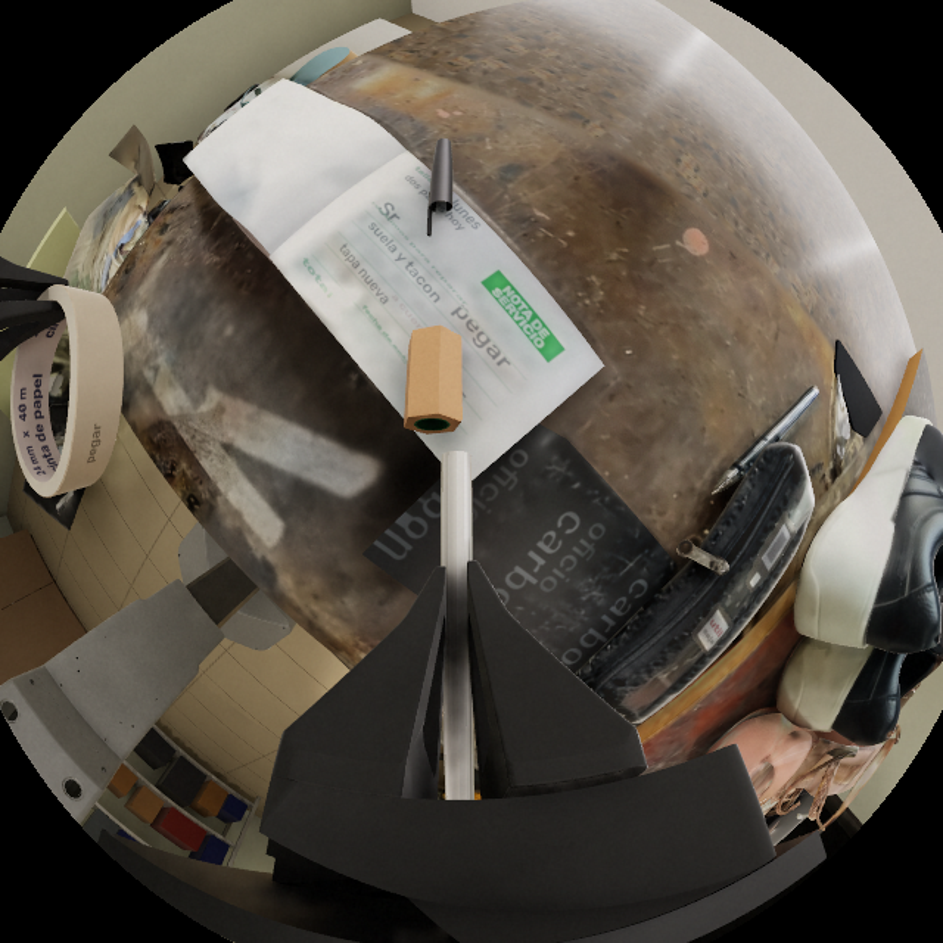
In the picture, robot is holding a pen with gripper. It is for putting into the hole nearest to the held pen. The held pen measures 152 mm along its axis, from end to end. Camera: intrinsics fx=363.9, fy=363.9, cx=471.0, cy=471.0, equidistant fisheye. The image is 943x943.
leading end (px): (456, 455)
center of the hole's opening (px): (432, 424)
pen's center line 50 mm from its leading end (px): (456, 606)
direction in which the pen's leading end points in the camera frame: [-0.01, -0.97, 0.24]
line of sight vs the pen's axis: 74°
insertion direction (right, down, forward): [-0.01, -0.97, 0.23]
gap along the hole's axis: 11.9 mm
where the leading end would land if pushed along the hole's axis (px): (456, 422)
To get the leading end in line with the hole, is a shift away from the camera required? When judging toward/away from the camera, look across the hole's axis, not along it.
yes
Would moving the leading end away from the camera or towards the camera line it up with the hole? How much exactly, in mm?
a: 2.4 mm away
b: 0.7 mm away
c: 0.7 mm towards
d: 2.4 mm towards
a
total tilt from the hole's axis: 1°
